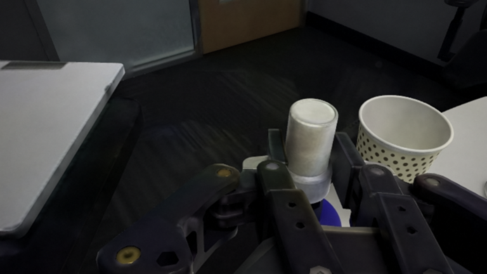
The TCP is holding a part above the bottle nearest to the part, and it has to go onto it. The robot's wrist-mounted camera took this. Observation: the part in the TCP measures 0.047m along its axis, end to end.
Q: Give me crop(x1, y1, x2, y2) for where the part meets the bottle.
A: crop(200, 60, 410, 270)
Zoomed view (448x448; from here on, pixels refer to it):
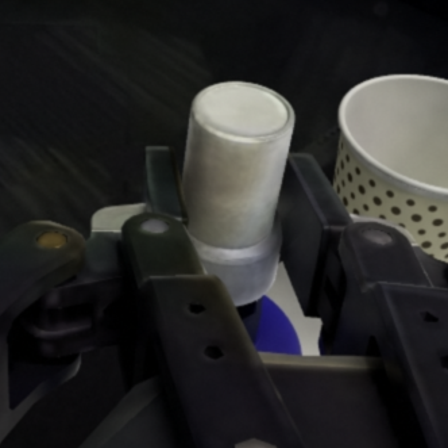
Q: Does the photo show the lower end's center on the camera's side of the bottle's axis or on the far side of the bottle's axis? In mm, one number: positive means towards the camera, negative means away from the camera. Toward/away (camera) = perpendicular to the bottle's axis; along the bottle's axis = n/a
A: +7
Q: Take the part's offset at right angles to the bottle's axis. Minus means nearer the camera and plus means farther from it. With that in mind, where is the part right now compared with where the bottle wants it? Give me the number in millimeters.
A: -7 mm
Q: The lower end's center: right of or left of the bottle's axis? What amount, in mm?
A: 3 mm left
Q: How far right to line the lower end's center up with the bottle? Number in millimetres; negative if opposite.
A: +3
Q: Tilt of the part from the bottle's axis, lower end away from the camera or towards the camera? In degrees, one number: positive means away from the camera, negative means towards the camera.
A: 0.0
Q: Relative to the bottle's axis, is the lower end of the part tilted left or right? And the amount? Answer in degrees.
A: 0.9 degrees left
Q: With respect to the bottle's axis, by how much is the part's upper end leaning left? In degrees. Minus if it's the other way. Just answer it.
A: -0.9
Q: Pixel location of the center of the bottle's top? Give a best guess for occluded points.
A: [222, 294]
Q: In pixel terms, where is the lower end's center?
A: [217, 262]
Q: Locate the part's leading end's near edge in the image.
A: [209, 307]
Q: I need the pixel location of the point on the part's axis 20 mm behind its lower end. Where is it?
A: [227, 203]
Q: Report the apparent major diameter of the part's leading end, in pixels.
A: 118
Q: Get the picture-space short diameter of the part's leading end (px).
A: 84
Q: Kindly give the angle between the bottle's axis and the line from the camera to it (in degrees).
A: 41.0
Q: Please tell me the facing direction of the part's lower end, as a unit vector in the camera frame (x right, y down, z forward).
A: [-0.01, 0.77, 0.64]
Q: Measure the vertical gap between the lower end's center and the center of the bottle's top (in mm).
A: 20
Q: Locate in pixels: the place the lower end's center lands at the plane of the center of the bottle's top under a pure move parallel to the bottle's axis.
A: [209, 313]
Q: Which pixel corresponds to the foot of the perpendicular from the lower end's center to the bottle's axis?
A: [230, 243]
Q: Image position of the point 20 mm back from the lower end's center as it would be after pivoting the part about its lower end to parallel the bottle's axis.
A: [225, 203]
